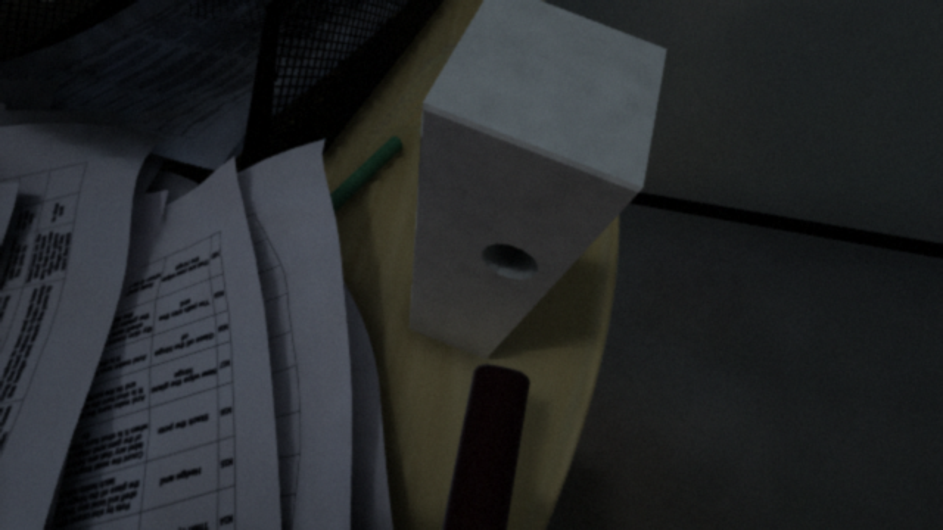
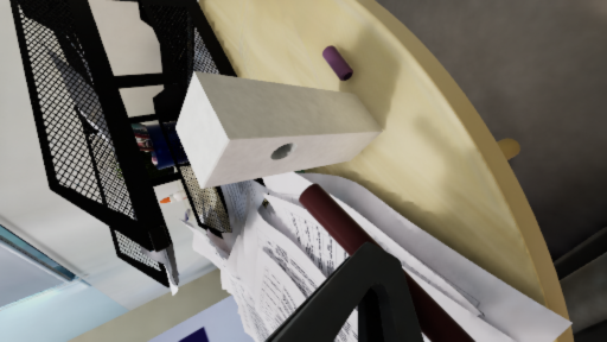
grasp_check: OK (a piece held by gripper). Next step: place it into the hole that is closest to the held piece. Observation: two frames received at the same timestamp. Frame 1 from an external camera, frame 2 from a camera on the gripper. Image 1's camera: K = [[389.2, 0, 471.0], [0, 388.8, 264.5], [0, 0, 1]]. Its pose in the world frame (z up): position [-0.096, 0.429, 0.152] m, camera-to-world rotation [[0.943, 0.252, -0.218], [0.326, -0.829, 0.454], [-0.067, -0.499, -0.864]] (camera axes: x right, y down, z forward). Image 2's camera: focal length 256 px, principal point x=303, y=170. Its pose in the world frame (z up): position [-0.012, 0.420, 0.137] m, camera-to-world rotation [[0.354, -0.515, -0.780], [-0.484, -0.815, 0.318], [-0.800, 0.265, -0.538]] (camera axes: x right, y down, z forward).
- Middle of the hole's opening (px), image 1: x=509, y=262
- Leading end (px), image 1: x=503, y=367
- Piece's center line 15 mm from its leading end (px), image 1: x=487, y=455
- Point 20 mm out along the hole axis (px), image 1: x=481, y=344
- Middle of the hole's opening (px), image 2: x=284, y=151
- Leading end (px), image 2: x=306, y=190
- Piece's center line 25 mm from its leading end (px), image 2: x=348, y=234
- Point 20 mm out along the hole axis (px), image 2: x=304, y=186
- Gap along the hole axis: 24 mm
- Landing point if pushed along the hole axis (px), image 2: x=280, y=146
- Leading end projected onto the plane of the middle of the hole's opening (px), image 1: x=536, y=260
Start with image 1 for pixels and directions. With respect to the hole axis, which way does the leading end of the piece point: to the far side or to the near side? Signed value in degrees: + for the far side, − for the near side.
-12
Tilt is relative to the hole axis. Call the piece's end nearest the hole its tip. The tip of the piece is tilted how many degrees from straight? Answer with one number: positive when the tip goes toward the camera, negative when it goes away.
+12°
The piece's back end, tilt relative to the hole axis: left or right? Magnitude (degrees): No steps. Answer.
7° right
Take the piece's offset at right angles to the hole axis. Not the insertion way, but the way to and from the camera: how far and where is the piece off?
4 mm too close to the camera
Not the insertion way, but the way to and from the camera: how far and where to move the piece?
4 mm farther from the camera
